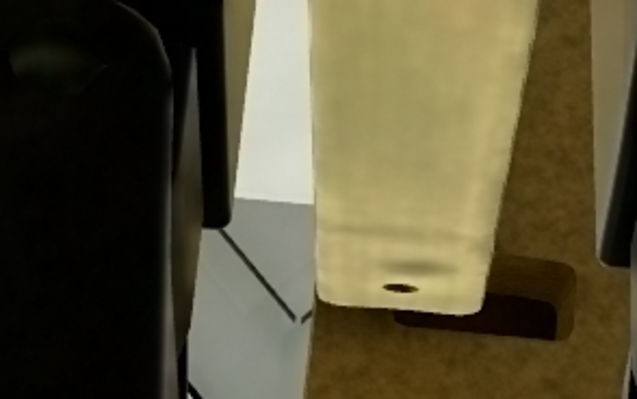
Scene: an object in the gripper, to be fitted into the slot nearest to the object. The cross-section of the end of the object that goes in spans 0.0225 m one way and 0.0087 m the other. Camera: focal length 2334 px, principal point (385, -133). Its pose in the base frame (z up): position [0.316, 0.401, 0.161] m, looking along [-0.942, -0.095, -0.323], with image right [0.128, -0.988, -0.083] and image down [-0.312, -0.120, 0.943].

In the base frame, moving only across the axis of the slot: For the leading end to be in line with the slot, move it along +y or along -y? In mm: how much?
12 mm -y

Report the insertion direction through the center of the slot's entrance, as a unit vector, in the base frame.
[-0.99, -0.12, 0.00]

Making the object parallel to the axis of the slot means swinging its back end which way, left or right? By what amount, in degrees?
0°

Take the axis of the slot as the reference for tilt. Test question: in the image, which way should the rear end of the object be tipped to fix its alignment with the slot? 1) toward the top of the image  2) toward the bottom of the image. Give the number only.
2

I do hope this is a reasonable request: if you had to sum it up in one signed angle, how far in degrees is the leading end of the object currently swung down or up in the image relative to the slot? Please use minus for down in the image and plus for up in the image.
-4°

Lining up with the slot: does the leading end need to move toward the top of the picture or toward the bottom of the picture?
down

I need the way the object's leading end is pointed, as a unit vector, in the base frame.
[-0.99, -0.12, 0.08]

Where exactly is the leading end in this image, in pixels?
(400, 282)

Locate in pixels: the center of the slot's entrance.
(484, 292)

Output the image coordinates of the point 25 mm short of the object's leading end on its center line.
(404, 236)

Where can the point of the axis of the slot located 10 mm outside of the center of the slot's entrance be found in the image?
(488, 281)

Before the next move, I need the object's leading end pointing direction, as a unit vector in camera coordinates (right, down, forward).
[-0.01, 0.40, 0.92]

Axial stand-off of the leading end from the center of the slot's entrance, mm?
Can't tell exactly from nearly end-on: probably 0 to 31 mm. A look from the side would settle it.

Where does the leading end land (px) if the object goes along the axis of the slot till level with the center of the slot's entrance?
(400, 285)
